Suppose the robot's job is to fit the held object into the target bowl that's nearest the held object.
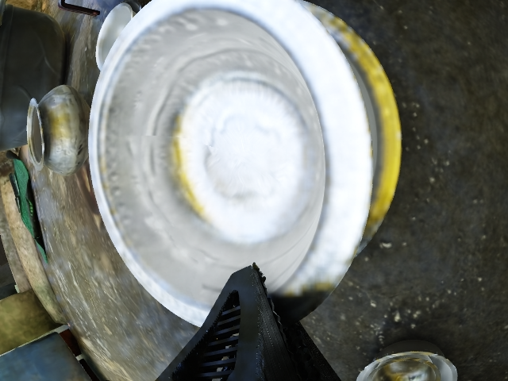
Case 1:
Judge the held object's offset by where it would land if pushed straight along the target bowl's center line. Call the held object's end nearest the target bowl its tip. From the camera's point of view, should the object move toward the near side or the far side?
Toward the far side.

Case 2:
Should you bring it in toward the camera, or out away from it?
Out away from it

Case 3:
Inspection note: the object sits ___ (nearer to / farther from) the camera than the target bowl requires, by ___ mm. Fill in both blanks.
Nearer to, 12.9 mm

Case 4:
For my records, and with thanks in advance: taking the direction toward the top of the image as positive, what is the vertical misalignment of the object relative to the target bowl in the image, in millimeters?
-7.6 mm

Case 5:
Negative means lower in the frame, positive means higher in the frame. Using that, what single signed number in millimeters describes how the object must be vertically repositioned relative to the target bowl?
+7.6 mm

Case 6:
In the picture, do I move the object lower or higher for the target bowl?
Move it higher in the picture.
